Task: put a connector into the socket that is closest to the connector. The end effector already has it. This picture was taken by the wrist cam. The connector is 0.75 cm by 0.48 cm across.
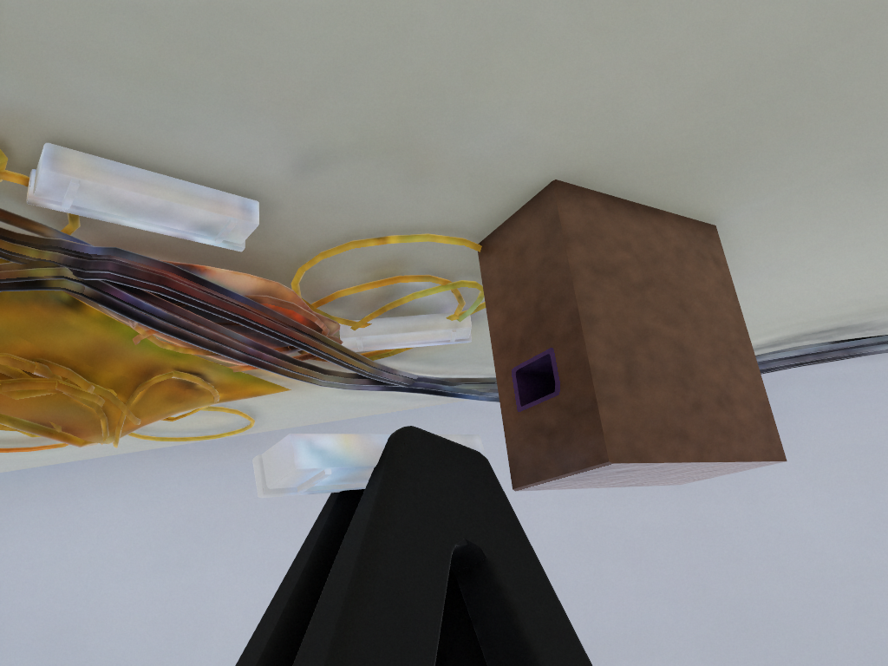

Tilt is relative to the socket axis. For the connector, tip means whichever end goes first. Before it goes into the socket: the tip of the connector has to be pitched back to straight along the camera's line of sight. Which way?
Toward the lens
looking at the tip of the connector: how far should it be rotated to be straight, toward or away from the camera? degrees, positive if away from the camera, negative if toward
-14°
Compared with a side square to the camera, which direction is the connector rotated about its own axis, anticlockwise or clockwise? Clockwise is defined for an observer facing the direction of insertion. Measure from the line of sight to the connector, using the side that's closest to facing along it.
Anticlockwise
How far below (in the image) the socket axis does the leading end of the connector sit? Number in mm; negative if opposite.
+11.8
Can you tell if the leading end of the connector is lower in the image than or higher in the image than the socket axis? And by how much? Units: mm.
Lower, 11.8 mm
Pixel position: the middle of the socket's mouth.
(535,380)
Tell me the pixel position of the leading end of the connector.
(469,459)
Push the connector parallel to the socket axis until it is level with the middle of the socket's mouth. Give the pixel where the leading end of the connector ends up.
(526,458)
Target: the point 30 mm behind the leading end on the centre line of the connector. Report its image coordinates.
(285,465)
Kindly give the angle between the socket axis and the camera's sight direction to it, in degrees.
51°
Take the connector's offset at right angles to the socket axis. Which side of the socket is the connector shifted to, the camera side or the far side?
The far side, 1.7 mm.
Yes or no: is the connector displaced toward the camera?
No
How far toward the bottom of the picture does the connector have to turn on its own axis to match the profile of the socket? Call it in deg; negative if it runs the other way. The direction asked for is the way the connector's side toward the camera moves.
+9
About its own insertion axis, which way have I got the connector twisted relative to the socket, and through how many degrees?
Counterclockwise, through 9 degrees.
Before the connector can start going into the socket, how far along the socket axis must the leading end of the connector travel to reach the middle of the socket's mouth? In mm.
10.5 mm
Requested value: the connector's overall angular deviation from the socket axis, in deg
14°
